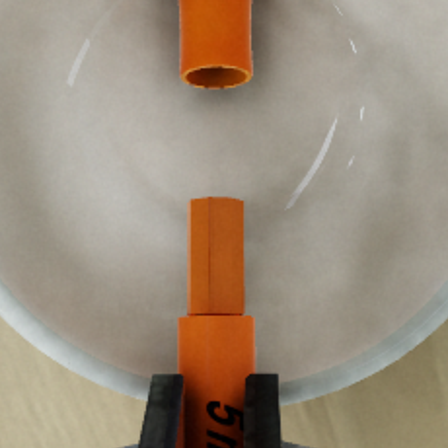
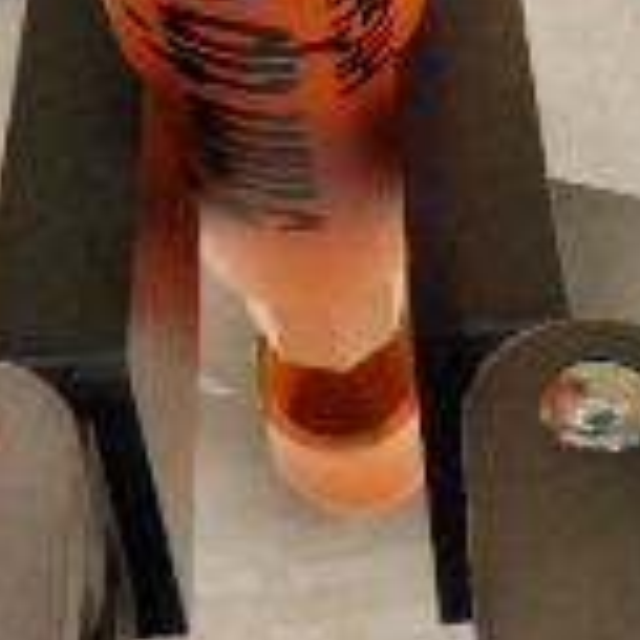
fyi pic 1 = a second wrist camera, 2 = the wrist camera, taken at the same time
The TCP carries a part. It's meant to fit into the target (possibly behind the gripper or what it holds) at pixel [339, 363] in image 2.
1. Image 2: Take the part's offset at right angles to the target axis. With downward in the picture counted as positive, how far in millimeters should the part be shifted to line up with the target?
-1.8 mm

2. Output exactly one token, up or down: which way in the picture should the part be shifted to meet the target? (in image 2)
up

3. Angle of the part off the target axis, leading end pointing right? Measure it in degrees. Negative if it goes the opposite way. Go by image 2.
0

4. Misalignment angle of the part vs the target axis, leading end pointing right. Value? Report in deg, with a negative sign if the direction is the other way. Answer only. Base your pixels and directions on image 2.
0
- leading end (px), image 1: [215, 202]
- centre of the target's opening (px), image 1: [216, 77]
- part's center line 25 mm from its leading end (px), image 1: [215, 308]
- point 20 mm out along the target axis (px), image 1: [217, 158]
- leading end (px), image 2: [327, 295]
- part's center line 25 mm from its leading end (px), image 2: [309, 202]
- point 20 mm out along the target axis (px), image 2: [327, 309]
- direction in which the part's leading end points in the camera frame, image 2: [0.07, 0.39, 0.92]
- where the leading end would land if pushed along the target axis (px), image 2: [346, 381]
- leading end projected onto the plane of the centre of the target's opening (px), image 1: [213, 74]

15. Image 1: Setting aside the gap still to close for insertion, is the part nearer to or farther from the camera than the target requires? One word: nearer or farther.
nearer
